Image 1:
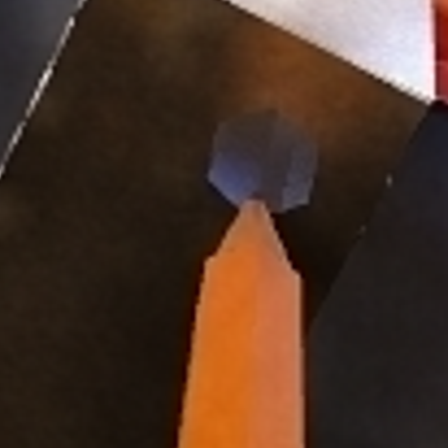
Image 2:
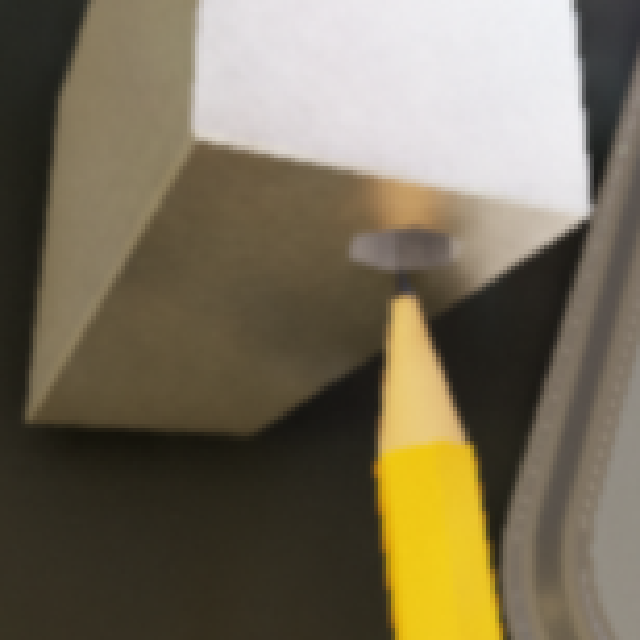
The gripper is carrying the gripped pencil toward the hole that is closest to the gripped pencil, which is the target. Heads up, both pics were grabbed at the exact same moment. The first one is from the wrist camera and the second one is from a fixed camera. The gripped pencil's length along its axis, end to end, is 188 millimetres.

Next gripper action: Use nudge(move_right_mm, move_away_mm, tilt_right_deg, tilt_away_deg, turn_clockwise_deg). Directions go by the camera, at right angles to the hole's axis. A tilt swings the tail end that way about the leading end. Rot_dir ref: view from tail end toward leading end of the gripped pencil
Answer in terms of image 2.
nudge(0.5, -2.5, -6, 3, 0)
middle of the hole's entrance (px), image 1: (262, 163)
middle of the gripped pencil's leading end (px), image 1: (255, 193)
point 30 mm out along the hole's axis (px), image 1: (203, 394)
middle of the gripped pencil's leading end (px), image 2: (399, 268)
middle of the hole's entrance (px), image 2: (406, 250)
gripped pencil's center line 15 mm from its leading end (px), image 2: (422, 442)
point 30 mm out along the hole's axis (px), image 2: (414, 637)
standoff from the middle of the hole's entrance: 0.7 mm
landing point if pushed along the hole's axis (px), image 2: (399, 261)
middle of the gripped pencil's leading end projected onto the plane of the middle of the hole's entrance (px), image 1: (256, 190)
